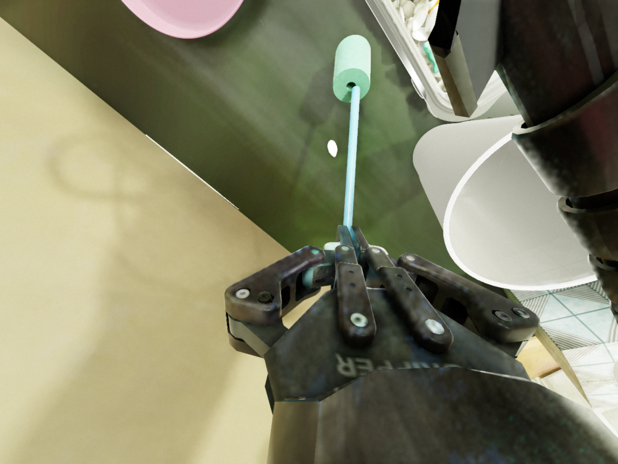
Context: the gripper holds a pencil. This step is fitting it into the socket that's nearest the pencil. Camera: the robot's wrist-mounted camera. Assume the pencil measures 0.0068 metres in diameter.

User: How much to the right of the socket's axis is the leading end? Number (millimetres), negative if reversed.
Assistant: 4.2

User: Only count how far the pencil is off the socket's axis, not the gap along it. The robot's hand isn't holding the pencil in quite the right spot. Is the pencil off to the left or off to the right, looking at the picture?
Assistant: It's off to the right.

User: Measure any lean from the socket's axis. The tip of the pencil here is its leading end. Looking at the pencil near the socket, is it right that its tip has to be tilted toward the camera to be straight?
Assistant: No

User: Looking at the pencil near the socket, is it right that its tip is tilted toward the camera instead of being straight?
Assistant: Yes
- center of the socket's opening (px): (351, 86)
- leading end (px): (356, 88)
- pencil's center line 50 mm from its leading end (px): (352, 144)
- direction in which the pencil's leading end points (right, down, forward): [0.08, -0.99, 0.10]
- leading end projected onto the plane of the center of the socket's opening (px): (356, 86)
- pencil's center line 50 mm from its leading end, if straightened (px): (353, 136)
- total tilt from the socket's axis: 12 degrees
